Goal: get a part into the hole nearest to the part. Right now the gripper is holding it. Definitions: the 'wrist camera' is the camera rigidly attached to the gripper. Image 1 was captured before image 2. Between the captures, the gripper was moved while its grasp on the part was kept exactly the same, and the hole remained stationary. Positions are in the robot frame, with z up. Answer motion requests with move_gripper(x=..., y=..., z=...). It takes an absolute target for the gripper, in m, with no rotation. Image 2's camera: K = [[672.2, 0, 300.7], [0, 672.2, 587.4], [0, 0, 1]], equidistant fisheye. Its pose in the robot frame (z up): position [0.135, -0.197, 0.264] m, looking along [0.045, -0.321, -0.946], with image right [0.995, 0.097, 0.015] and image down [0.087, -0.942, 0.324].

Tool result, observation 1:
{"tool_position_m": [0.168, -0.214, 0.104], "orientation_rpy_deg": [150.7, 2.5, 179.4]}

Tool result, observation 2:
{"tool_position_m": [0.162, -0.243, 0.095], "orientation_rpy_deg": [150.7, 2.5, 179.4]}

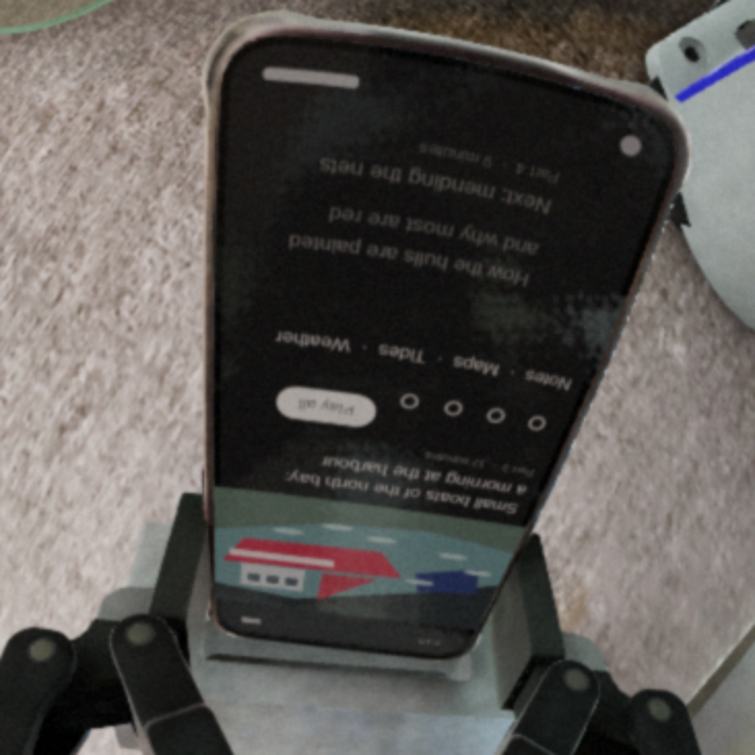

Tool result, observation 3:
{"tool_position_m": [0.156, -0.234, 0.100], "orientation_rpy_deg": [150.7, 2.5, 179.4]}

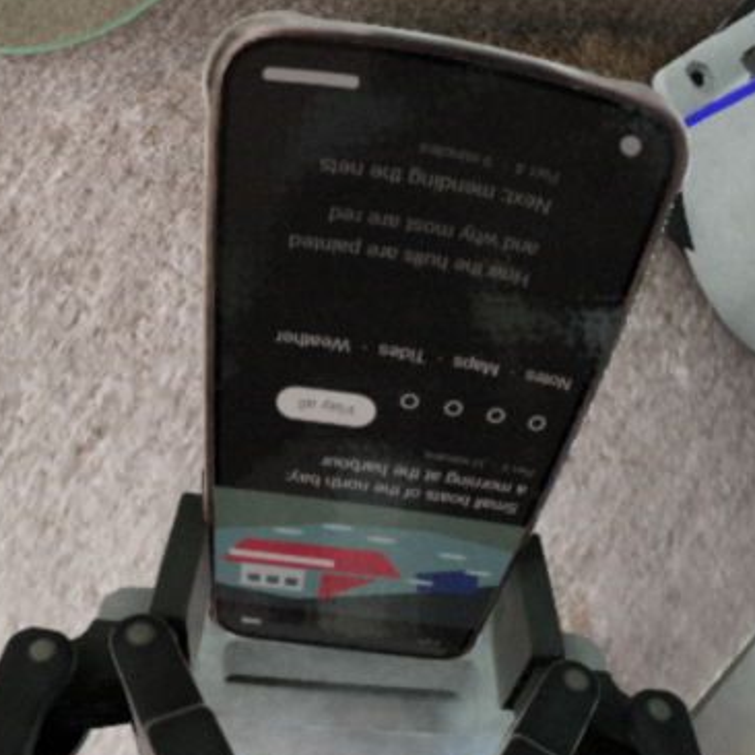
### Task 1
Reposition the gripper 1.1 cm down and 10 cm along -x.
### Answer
move_gripper(x=0.056, y=-0.234, z=0.089)
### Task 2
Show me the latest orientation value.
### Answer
[150.7, 2.5, 179.4]
